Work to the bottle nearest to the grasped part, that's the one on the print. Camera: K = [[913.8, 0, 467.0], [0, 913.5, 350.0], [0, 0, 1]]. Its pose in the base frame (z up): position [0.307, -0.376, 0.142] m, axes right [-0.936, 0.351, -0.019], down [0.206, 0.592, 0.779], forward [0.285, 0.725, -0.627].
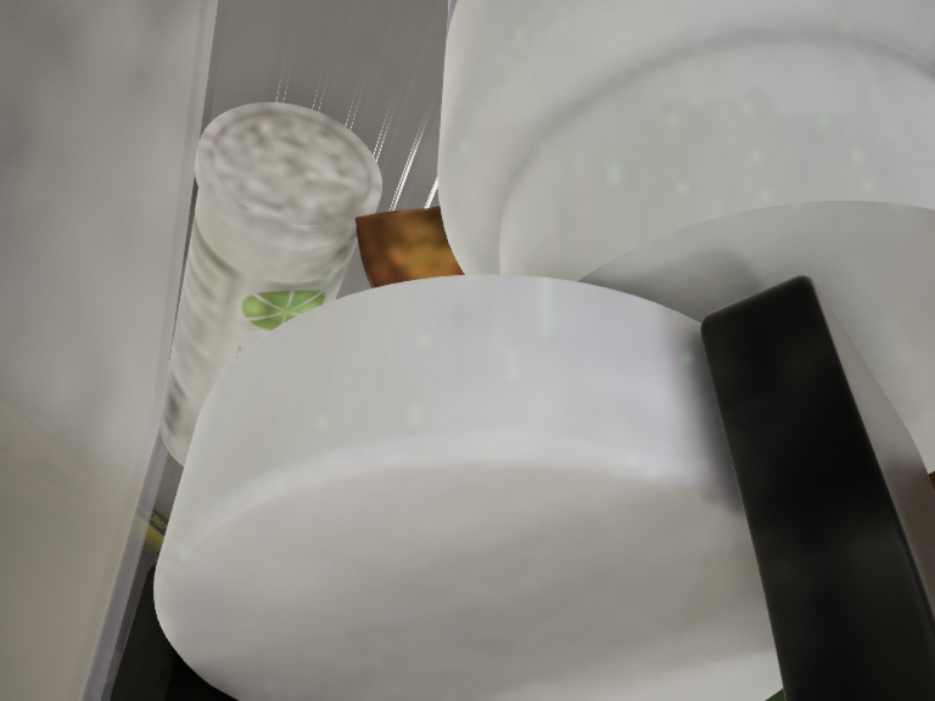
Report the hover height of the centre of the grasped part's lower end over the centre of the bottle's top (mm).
4.2 mm
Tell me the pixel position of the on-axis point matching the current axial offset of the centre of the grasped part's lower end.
[775, 445]
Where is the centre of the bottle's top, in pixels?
[764, 399]
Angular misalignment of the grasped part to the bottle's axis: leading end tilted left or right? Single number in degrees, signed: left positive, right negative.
0
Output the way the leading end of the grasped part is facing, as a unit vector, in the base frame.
[0.02, 0.07, -1.00]
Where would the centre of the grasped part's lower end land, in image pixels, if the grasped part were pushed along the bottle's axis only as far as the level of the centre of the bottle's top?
[492, 443]
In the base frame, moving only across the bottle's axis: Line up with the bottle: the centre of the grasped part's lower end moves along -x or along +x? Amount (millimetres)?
-x, 21.9 mm
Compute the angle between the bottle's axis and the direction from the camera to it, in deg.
56 degrees
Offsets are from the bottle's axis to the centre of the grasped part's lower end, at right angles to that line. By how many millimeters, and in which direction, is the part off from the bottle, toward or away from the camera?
2.7 mm away from the camera
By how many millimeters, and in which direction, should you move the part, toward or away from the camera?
2.7 mm toward the camera
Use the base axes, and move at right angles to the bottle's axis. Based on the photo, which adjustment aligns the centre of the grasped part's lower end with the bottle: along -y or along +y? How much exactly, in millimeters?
+y, 1.0 mm
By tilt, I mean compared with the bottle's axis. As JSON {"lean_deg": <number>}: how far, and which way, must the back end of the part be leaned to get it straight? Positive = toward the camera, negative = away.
{"lean_deg": -4}
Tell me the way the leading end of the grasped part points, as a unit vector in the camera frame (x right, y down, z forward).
[0.02, -0.73, 0.68]
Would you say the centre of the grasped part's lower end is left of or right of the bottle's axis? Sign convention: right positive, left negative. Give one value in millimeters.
-21.7
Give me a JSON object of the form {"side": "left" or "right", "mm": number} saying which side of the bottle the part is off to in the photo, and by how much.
{"side": "left", "mm": 21.7}
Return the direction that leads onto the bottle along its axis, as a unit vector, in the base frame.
[0.00, 0.00, -1.00]
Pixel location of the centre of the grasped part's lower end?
[492, 487]
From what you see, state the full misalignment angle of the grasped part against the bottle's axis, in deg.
4 degrees
